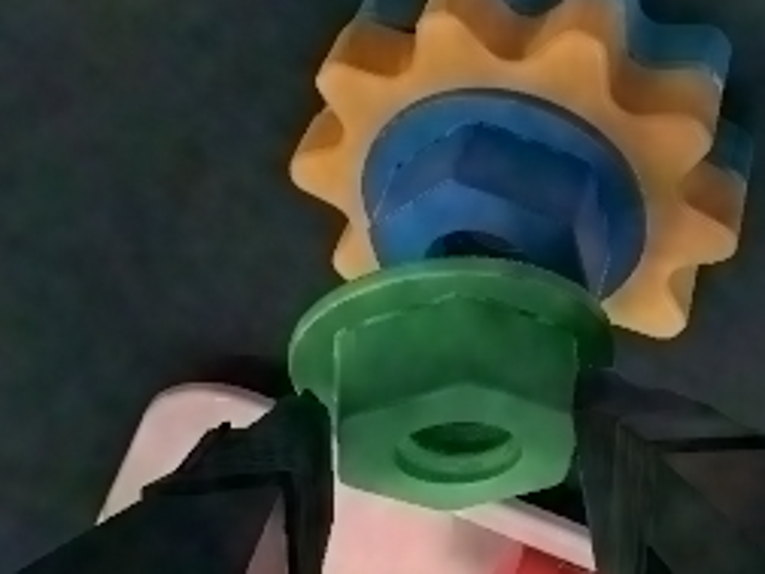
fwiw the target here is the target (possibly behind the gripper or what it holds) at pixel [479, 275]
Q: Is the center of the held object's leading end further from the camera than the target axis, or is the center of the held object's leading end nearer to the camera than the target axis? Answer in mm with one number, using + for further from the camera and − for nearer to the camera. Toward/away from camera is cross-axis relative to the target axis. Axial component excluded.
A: 0
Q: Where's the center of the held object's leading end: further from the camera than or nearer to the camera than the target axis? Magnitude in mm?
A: 0 mm
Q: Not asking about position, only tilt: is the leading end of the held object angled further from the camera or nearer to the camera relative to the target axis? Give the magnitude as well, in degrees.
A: nearer, 6.3 degrees
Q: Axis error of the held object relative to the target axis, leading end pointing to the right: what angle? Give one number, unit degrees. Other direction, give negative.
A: -19.6
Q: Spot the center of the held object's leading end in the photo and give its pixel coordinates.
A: (451, 350)
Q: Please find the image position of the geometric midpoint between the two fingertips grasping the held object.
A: (444, 402)
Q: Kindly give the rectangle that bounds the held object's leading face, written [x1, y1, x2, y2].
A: [288, 253, 613, 431]
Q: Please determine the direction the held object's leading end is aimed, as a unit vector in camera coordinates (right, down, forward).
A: [-0.02, -0.82, 0.56]
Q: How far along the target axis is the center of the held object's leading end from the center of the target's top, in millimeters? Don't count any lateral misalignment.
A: 12 mm
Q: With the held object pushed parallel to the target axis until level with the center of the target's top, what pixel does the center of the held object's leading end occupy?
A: (479, 273)
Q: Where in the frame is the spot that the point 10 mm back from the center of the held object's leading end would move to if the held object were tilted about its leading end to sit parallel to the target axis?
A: (426, 420)
